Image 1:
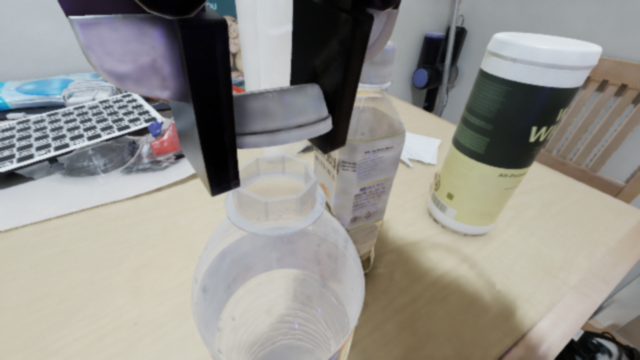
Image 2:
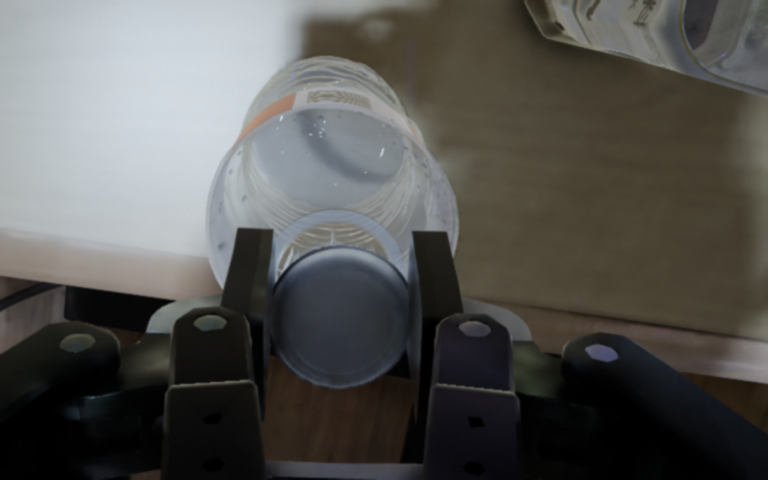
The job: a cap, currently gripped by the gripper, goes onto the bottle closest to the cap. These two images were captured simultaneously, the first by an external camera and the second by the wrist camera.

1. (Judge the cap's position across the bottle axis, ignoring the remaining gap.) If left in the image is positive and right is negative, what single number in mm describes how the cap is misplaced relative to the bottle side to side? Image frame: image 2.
-1.5 mm
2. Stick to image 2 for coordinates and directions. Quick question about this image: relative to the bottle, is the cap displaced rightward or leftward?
It's displaced rightward.
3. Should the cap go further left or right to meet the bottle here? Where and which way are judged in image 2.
left
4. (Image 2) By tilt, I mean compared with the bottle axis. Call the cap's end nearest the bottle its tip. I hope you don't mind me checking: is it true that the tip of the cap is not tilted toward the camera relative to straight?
Yes
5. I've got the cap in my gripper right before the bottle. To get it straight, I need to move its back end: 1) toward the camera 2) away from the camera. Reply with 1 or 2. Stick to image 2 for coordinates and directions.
2
